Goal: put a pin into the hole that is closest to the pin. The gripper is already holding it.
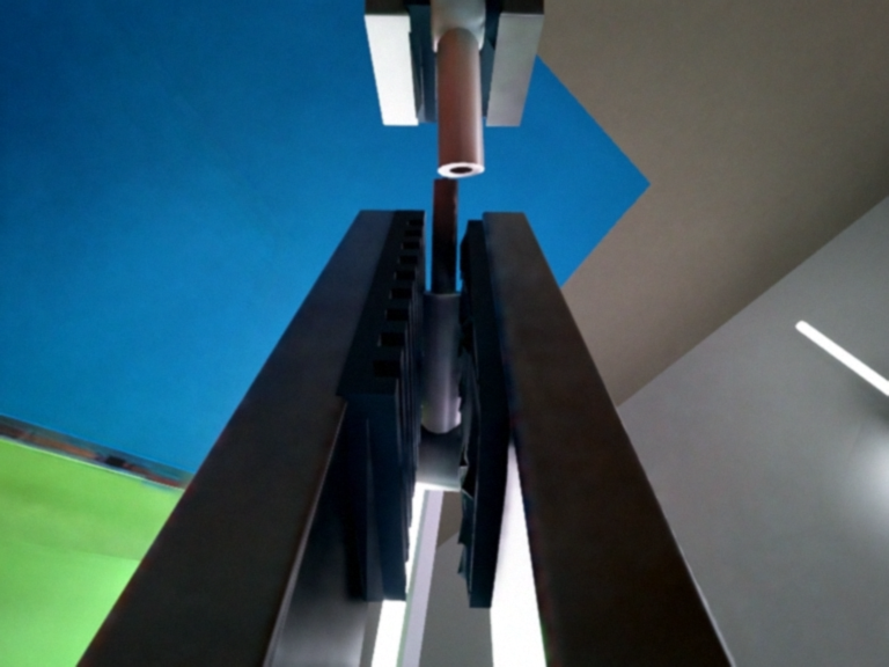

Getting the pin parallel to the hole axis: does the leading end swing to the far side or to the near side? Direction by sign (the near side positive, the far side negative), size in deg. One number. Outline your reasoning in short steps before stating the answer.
If it were straight, the pin would be seen about 72° from end-on
It's seen about 85° from end-on
Its rear end leans 85 - 72 = 13° to the far side, so its leading end points to the near side
So: -13
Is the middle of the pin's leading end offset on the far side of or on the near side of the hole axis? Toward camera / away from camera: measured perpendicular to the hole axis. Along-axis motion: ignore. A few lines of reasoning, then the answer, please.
Leading end at (445, 177), hole at (461, 169)
Gap along the axis ≈ 3.2 mm
Pushed straight in, it lands at (446, 152)
Its miss has a component of 16.5 px to the near side
Scale that way ≈ 2.7 px/mm
Offset = 16.5 / 2.7 = 6.1 mm
So: Near side
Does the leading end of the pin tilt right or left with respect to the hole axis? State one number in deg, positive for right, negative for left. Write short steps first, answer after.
Leading end at (445, 177)
30 mm back along its center line: (441, 400)
If it were straight, that would be at (441, 413)
The difference has a component of 1.9 px left
At about 7.5 px/mm, that's 1.9 / 7.5 = 0.3 mm
Its rear end leans asin(0.3 / 30) = 1° that way, so its leading end points right
So: 1
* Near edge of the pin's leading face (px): (445, 176)
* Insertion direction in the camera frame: [0.02, -1.00, 0.02]
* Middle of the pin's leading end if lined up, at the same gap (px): (460, 192)
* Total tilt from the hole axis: 13 degrees
